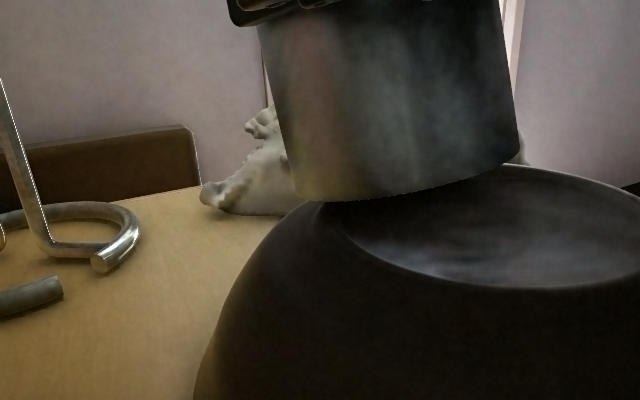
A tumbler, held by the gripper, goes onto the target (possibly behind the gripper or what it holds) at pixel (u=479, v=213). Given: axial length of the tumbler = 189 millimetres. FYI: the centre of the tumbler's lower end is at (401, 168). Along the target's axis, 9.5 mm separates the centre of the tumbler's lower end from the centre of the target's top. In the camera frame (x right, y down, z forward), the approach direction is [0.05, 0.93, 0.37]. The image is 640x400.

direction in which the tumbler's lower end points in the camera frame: [0.23, 0.95, 0.21]
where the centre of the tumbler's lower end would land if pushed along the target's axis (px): (401, 192)
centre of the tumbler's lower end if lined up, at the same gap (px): (482, 186)
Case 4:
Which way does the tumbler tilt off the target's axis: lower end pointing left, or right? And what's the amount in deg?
right, 12°
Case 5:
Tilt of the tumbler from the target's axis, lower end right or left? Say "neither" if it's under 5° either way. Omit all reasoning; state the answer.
right
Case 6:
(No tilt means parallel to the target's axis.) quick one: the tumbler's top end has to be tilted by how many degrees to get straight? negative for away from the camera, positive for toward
+6°
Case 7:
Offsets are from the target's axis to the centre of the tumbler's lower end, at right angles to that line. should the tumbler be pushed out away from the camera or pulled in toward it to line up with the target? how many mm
pulled in toward the camera, 16.5 mm
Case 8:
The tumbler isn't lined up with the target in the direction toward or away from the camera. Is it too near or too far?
Too far
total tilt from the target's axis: 14°
